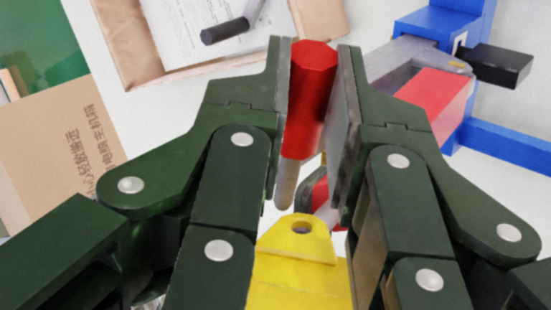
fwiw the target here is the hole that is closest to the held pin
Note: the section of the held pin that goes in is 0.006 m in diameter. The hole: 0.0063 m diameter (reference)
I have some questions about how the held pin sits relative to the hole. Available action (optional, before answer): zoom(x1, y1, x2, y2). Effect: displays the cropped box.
zoom(220, 120, 360, 260)
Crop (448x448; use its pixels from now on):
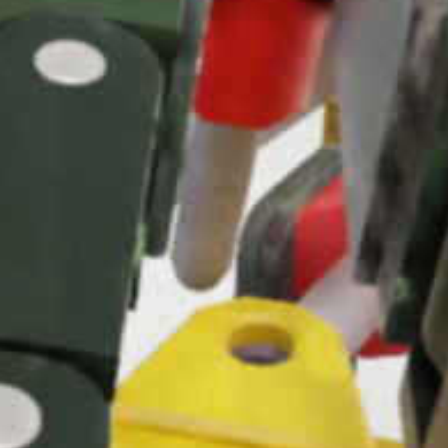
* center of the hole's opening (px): x=261, y=340
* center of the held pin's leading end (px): x=197, y=273
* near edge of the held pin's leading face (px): x=195, y=295
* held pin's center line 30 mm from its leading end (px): x=244, y=44
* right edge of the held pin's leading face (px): x=225, y=277
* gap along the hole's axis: 2.4 mm
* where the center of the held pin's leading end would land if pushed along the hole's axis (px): x=196, y=294

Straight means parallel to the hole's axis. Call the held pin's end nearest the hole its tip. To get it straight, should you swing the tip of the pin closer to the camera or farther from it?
closer

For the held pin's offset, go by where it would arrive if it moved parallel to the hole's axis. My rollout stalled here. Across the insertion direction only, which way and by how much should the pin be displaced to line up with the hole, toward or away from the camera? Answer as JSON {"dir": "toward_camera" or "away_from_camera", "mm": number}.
{"dir": "toward_camera", "mm": 6.5}

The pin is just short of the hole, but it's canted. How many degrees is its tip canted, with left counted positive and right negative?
+5.9°

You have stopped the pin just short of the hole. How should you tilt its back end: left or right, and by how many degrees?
Left, 5.9°
